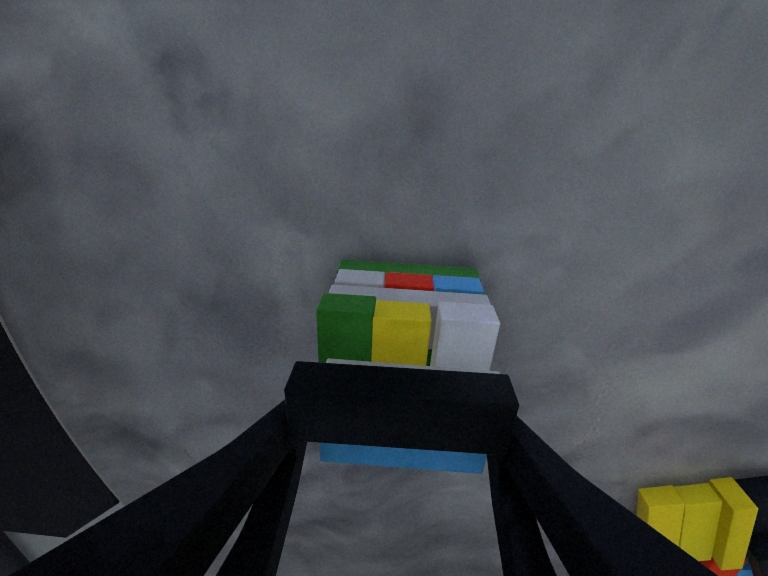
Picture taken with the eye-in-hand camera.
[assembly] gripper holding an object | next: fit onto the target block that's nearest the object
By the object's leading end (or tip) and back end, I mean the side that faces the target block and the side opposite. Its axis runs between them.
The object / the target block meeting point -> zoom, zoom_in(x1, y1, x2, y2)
zoom_in(280, 230, 600, 550)
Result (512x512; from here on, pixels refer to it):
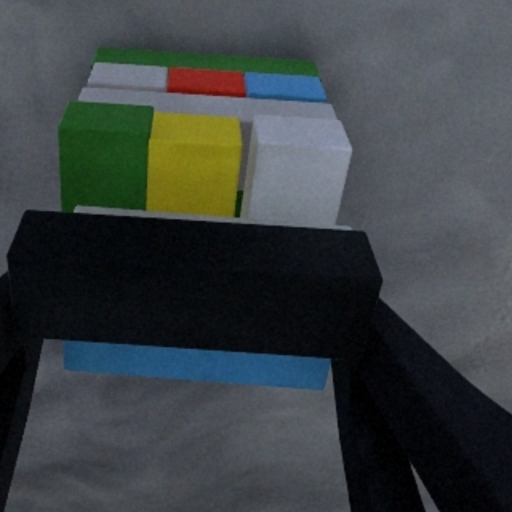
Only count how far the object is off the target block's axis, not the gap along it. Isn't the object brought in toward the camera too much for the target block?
No
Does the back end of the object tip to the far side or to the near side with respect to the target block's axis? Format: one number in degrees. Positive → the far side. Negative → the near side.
0
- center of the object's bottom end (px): x=191, y=259
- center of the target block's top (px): x=193, y=179
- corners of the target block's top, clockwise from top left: x=147, y=138, x=245, y=144, x=235, y=217, x=144, y=211
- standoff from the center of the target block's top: 17.1 mm
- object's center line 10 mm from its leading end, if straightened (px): x=190, y=309
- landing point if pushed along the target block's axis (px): x=192, y=192
